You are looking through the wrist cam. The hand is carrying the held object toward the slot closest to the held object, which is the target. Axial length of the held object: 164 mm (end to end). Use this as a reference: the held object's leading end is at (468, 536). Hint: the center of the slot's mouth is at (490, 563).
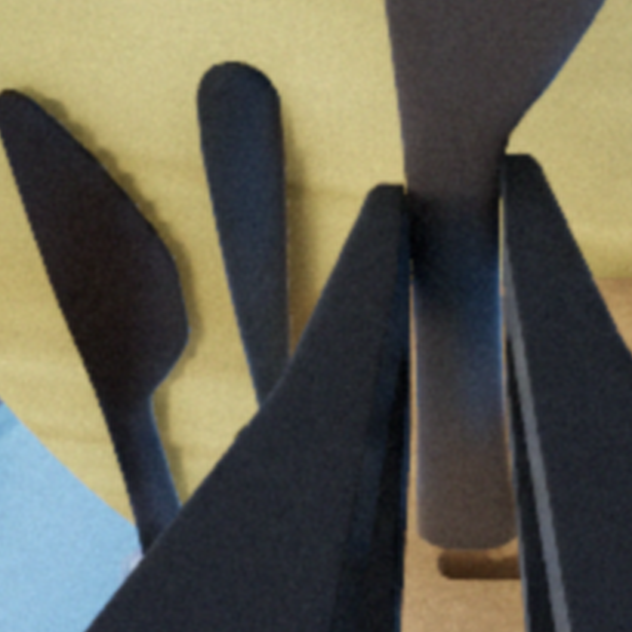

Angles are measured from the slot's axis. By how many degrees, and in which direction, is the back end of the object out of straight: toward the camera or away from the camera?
4°, away from the camera
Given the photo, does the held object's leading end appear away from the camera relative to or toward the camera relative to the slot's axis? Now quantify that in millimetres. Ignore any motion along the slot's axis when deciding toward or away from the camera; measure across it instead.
away, 0.2 mm
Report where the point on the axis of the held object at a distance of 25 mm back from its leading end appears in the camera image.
(464, 439)
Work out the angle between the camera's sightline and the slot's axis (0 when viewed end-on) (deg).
22°
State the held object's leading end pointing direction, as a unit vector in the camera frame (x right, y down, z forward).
[0.07, 0.69, 0.72]
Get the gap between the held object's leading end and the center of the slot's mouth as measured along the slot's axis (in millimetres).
8.6 mm
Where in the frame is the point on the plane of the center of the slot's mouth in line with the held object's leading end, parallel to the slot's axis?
(469, 562)
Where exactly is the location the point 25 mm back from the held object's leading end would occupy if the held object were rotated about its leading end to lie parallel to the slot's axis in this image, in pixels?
(465, 452)
